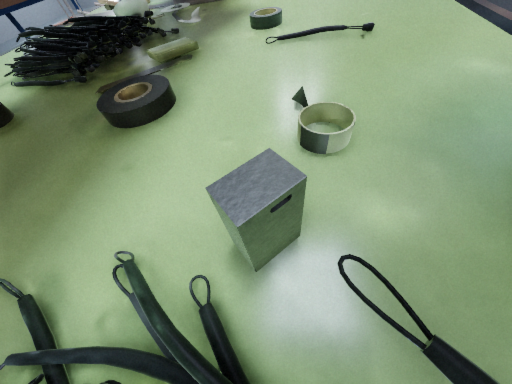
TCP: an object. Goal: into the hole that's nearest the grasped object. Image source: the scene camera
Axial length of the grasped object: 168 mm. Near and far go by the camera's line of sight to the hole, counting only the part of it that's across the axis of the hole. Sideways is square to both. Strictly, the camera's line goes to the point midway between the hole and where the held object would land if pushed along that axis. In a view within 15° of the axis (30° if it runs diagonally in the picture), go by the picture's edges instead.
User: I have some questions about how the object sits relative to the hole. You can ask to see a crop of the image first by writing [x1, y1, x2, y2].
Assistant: [230, 124, 490, 384]
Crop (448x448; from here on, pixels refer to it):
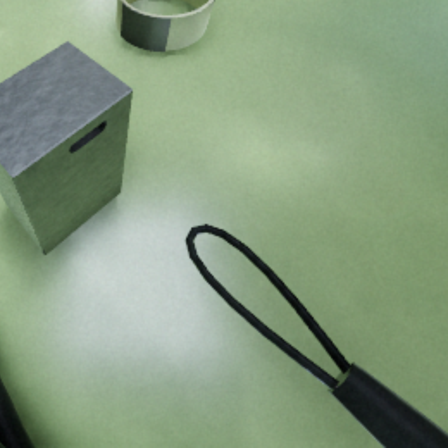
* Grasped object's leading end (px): (191, 227)
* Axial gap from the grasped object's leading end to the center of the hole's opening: 28 mm
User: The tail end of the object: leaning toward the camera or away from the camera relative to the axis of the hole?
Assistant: Toward
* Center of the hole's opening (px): (88, 137)
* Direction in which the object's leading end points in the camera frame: [-0.50, -0.55, 0.67]
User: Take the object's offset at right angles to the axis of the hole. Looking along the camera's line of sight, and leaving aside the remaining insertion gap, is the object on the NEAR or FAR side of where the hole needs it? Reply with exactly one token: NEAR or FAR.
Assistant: NEAR
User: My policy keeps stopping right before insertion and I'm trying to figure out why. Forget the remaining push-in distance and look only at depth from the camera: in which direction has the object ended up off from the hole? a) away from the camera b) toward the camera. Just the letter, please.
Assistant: b
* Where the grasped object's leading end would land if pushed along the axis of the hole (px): (84, 130)
